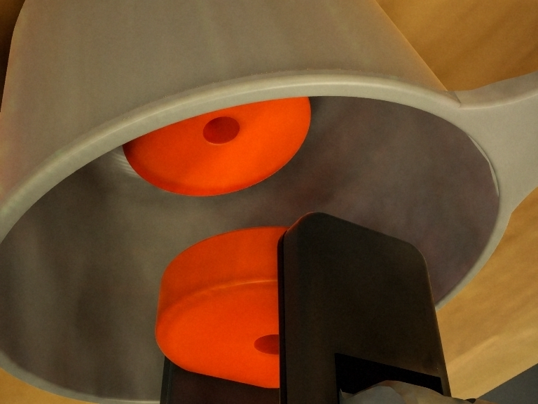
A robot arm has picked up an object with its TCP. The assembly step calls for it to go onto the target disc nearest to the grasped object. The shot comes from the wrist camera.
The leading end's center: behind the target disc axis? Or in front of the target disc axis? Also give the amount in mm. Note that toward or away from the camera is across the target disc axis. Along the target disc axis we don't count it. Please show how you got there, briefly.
Leading end at (274, 288), target disc at (219, 135)
Gap along the axis ≈ 34.3 mm
Pushed straight on, it lands at (231, 142)
Its miss has a component of 9.8 px away from the viewer
Scale that way ≈ 3.5 px/mm
Offset = 9.8 / 3.5 = 2.8 mm
Answer: behind, 2.8 mm
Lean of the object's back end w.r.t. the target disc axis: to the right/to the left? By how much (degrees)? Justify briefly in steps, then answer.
Leading end at (274, 288)
10 mm back along its center line: (274, 343)
If it were straight, that would be at (290, 341)
The difference has a component of 15.1 px to the left
At about 6.35 px/mm, that's 15.1 / 6.35 = 2.4 mm
Its back end leans asin(2.4 / 10) = 14° that way, so its leading end points to the right
Answer: left, 14°
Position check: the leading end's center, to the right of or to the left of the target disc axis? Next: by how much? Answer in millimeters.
right, 1.8 mm
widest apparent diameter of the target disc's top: 193 px
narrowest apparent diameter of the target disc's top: 135 px
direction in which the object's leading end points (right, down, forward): [0.00, -0.79, 0.62]
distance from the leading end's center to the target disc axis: 3.3 mm
